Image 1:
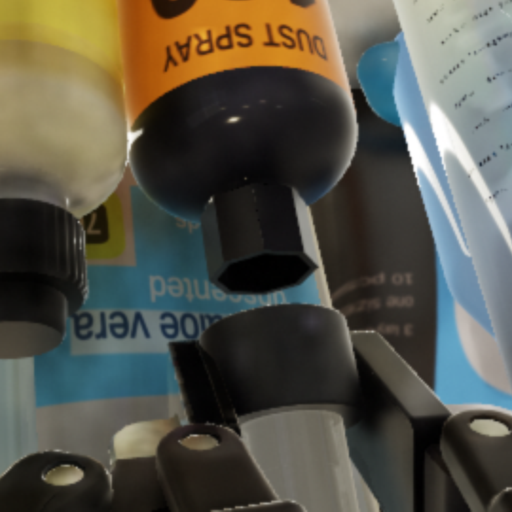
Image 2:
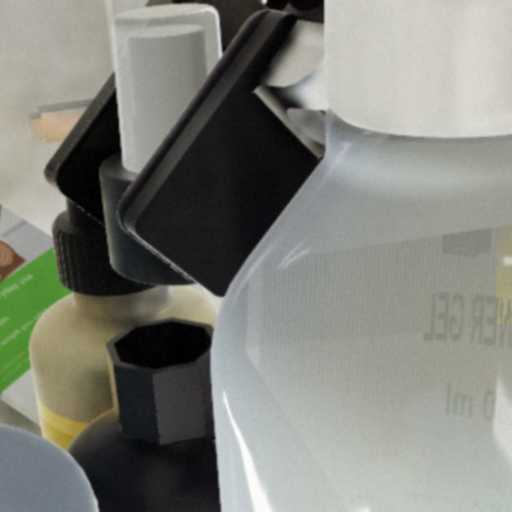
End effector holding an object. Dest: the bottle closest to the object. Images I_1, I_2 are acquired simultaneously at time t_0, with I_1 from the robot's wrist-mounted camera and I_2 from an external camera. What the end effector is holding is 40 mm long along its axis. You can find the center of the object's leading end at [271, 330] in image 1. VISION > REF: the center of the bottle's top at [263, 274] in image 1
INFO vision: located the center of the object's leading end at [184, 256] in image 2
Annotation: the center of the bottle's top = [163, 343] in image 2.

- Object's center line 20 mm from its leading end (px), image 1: [291, 442]
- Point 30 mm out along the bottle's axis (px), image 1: [291, 428]
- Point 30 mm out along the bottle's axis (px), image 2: [147, 177]
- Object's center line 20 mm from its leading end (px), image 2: [175, 141]
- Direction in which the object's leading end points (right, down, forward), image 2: [0.10, 0.89, 0.44]
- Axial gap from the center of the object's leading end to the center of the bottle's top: 14 mm
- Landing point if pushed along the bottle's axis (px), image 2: [190, 329]
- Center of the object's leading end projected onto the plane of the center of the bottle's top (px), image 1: [258, 259]
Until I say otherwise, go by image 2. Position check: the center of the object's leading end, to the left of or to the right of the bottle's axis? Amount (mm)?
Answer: Right, 5 mm
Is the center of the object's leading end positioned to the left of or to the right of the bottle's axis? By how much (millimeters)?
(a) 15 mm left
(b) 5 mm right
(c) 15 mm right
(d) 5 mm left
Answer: b
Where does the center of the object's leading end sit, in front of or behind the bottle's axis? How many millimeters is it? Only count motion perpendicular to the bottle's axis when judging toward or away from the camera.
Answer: Behind, 5 mm
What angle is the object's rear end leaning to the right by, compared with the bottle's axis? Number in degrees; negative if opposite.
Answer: 0
